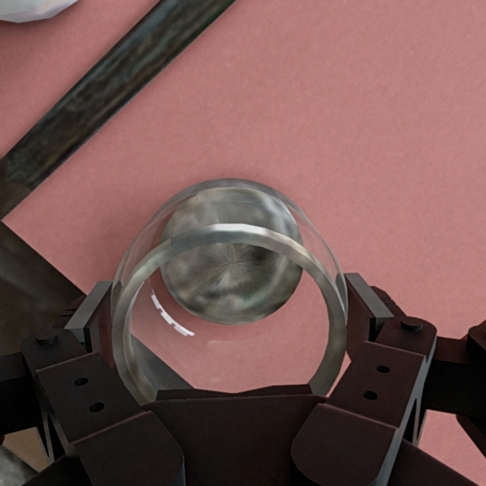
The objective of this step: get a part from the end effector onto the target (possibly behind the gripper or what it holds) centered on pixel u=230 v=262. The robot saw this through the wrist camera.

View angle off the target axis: 19°
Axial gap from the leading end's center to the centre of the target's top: 21.0 mm
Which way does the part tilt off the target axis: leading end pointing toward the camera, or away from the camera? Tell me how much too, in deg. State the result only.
0°
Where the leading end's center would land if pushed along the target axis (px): (231, 252)
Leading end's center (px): (230, 268)
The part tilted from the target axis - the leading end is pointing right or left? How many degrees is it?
1° left
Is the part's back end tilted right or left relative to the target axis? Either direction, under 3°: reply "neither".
neither
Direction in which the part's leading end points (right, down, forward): [-0.03, -0.28, 0.96]
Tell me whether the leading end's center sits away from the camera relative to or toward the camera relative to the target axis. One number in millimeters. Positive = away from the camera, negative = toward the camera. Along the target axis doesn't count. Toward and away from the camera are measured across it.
-5.0
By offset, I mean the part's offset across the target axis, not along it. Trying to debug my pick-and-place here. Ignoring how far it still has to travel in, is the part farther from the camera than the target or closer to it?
Closer
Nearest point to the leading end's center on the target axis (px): (229, 279)
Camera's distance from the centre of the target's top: 20.2 cm
